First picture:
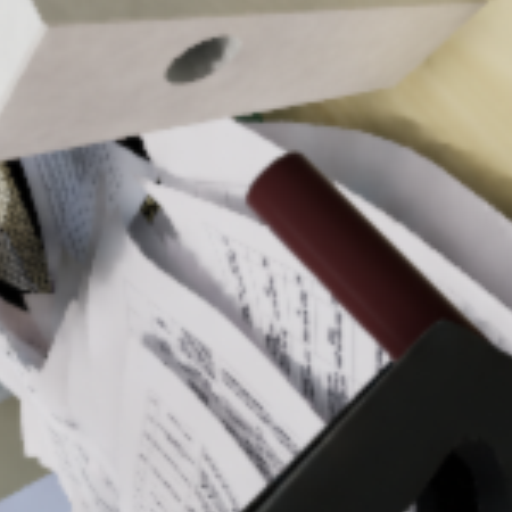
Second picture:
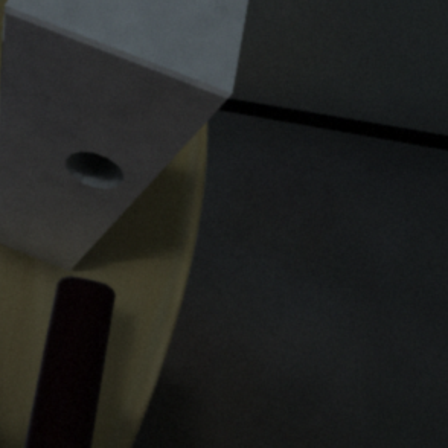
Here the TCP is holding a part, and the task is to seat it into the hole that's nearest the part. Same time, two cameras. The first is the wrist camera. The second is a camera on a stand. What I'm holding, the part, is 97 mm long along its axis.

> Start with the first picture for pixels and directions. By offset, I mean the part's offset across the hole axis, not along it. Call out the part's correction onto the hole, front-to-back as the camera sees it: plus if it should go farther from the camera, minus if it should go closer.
+7 mm
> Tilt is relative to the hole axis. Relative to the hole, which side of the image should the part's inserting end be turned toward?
Right
